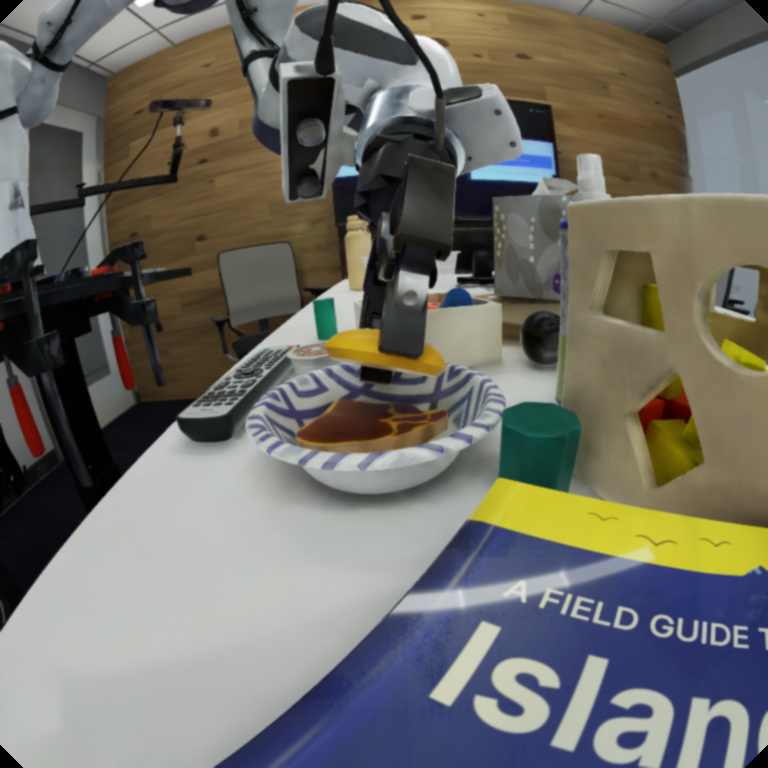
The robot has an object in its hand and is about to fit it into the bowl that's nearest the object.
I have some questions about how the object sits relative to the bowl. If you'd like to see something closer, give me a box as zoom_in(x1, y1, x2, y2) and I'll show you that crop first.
zoom_in(180, 180, 640, 640)
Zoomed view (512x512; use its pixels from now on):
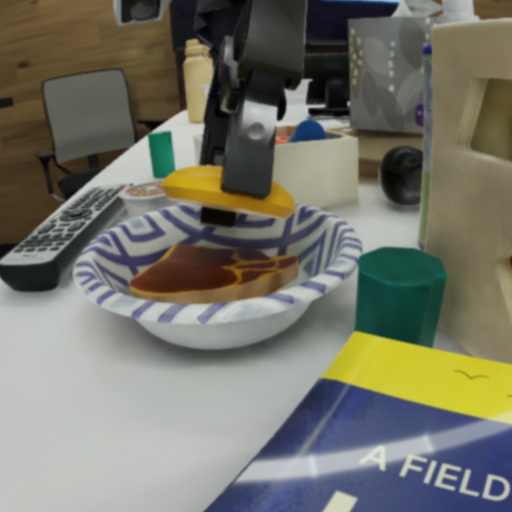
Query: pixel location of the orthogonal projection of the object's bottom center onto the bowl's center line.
(213, 213)
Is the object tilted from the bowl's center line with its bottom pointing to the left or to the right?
Left
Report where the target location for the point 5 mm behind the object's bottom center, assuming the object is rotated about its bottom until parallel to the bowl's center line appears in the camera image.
(225, 200)
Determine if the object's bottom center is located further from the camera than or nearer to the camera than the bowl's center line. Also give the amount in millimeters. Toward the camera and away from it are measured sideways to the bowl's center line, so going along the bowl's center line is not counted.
Further, 4.2 mm
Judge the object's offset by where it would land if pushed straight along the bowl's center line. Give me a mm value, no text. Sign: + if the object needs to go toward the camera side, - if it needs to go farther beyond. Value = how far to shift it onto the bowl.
4.2
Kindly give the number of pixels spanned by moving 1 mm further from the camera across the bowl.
0.7
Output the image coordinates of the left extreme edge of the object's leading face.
(165, 198)
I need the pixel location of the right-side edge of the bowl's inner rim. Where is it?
(338, 226)
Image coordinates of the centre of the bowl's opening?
(215, 237)
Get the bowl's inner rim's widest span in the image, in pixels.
252 px
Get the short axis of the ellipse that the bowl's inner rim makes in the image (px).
100 px
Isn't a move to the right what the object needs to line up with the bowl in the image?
No
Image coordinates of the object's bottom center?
(226, 209)
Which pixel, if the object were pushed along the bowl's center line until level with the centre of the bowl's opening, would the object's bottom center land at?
(228, 233)
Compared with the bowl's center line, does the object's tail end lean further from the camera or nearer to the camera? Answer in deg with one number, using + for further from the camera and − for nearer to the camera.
20
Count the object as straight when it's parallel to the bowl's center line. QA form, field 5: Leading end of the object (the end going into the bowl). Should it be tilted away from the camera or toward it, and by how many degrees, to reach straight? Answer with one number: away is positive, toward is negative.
20°
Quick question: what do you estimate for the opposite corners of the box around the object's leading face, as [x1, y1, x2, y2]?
[164, 197, 287, 220]
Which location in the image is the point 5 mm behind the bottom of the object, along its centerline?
(227, 200)
